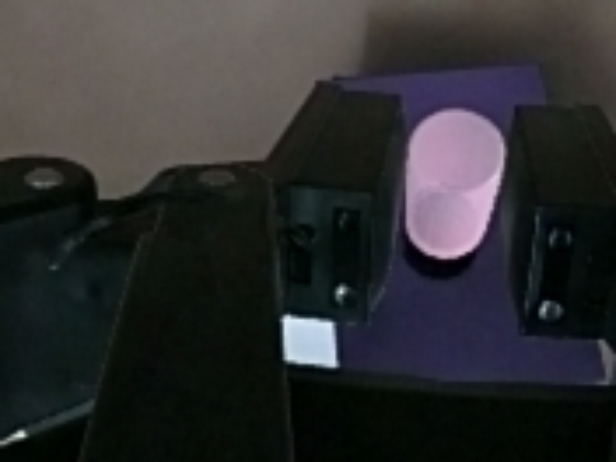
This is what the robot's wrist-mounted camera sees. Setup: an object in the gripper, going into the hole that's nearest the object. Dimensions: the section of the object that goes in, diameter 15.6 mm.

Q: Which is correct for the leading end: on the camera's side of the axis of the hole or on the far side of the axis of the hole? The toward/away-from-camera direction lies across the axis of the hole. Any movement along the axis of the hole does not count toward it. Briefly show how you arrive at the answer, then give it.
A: Leading end at [445, 220], hole at [439, 243]
Gap along the axis ≈ 20.9 mm
Pushed straight in, it lands at [440, 254]
Its miss has a component of 10.6 px towards the camera
Scale that way ≈ 4.35 px/mm
Offset = 10.6 / 4.35 = 2.4 mm
=> Camera's side
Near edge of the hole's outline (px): [433, 279]
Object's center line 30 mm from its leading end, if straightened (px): [456, 154]
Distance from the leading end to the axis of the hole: 2.5 mm
